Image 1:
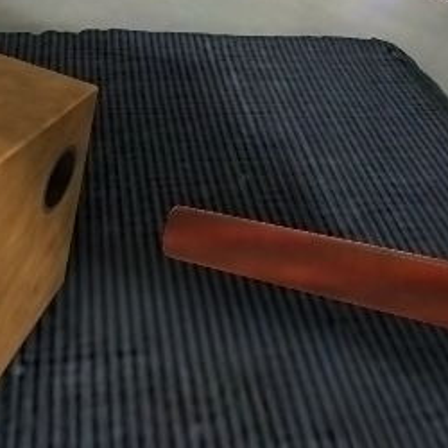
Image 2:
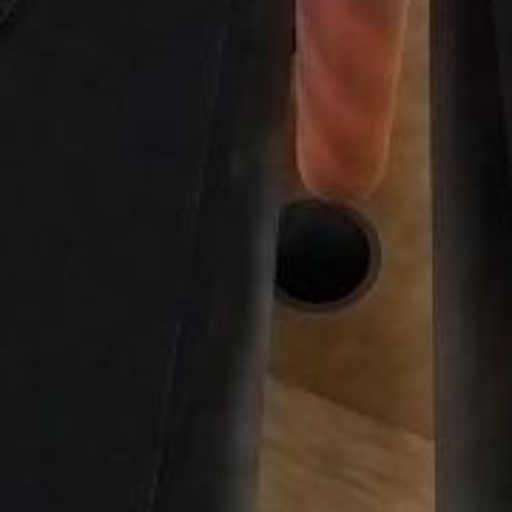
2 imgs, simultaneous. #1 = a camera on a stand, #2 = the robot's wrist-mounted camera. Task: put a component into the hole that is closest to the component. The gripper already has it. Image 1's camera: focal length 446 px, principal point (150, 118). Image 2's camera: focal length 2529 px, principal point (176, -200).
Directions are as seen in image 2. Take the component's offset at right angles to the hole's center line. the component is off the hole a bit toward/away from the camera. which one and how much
toward, 1 mm

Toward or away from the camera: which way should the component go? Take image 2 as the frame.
Away from the camera

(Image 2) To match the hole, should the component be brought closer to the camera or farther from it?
Farther

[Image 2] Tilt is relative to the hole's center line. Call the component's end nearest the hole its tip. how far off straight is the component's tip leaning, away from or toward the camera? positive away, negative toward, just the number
+15.3°

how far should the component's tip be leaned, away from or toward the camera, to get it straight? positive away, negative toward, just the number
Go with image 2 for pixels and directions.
-15.3°

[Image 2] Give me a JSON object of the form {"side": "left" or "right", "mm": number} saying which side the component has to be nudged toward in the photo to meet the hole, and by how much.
{"side": "left", "mm": 2}

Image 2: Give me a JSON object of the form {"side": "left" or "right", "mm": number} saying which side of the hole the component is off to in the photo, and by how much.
{"side": "right", "mm": 2}
